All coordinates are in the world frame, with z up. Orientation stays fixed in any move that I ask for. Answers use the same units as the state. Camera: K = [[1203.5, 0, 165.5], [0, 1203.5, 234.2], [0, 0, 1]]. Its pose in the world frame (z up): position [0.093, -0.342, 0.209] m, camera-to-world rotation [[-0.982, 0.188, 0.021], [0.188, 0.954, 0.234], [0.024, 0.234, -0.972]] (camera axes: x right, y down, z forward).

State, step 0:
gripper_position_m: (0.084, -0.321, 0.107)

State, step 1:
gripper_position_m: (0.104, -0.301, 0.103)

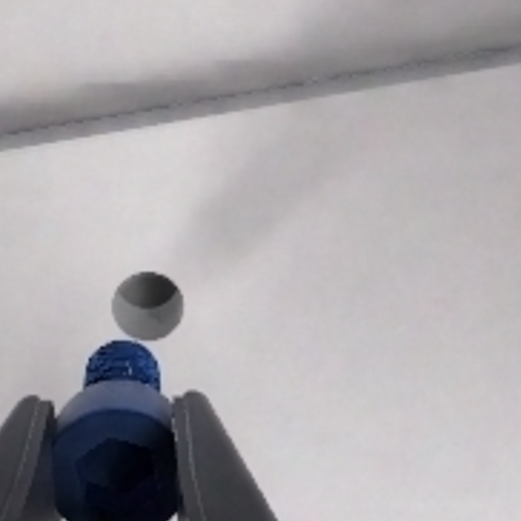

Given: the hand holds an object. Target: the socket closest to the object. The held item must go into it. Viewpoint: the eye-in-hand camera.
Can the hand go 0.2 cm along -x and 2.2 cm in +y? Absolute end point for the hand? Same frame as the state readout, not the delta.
(0.102, -0.279, 0.103)

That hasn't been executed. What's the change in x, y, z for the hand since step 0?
(0.020, 0.020, -0.004)
